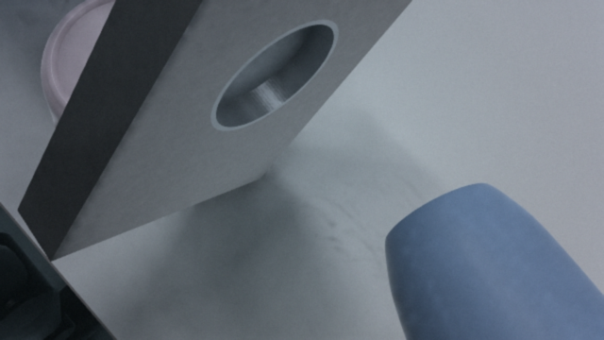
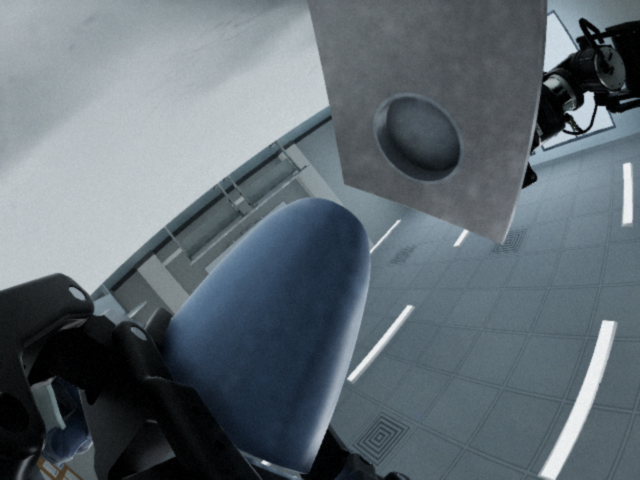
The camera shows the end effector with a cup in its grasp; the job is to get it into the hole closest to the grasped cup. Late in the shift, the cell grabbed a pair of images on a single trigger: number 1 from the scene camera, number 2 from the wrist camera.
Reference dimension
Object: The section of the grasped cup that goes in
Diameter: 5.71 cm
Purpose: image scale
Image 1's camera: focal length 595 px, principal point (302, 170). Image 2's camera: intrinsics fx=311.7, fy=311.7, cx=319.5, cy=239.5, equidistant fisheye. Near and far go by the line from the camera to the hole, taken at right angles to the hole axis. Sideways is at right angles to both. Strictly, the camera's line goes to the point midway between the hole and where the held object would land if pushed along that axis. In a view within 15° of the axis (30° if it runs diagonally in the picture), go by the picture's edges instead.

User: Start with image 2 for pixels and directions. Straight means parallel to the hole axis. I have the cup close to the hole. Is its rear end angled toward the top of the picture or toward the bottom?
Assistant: Bottom
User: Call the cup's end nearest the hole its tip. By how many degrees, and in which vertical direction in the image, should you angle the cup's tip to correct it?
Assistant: 13° down
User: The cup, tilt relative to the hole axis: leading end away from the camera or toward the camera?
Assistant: away
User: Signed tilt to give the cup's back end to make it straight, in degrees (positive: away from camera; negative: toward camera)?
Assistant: +12°
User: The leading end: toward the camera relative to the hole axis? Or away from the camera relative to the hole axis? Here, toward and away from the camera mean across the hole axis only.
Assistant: away
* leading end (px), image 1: (438, 216)
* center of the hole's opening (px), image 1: (276, 78)
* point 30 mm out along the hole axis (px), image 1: (319, 131)
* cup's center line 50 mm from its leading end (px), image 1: (507, 335)
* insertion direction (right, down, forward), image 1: [-0.61, -0.77, 0.22]
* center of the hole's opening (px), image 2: (416, 140)
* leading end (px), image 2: (326, 231)
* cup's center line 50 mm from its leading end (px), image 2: (283, 309)
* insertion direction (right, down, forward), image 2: [0.64, -0.63, 0.44]
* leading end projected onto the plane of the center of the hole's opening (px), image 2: (405, 154)
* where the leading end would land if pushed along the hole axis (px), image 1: (303, 55)
